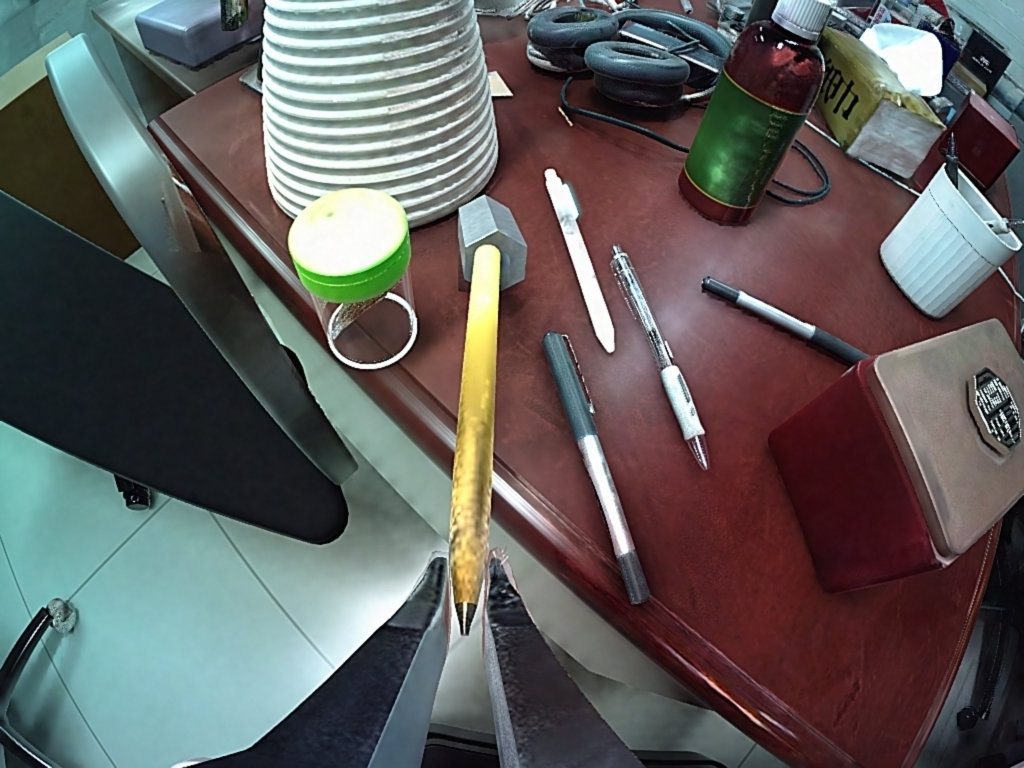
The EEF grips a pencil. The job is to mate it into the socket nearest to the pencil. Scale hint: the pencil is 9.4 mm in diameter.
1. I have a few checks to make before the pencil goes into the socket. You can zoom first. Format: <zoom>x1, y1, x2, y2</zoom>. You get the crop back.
<zoom>430, 180, 560, 310</zoom>
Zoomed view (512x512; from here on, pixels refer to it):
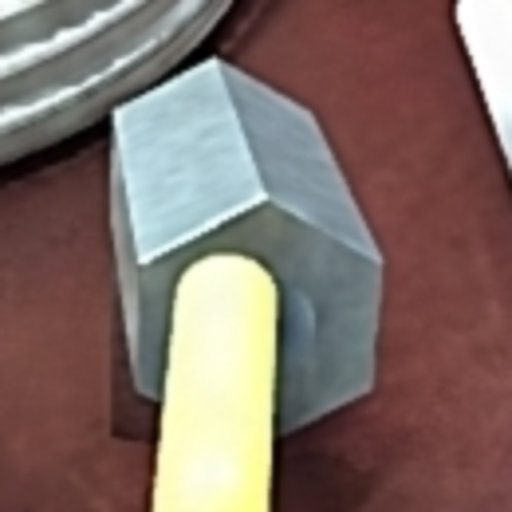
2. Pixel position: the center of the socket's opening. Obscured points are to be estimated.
[258, 328]
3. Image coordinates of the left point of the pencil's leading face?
[178, 307]
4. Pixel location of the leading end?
[227, 298]
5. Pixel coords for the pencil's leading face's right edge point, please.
[275, 289]
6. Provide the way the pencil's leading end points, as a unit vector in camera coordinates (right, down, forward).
[0.00, -0.74, 0.68]
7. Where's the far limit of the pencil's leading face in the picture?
[239, 338]
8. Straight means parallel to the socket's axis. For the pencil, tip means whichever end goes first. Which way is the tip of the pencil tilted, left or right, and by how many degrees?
Right, 11 degrees
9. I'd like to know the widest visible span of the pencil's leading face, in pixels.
100
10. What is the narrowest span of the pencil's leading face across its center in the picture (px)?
82
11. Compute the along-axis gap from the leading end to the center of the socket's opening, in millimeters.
2.9
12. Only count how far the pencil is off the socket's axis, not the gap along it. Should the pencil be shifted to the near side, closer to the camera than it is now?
No
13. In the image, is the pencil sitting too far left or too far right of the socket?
Left
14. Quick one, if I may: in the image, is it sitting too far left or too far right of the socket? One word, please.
left
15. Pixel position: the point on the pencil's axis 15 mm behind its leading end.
[220, 390]
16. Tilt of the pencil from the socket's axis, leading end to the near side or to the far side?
Near side
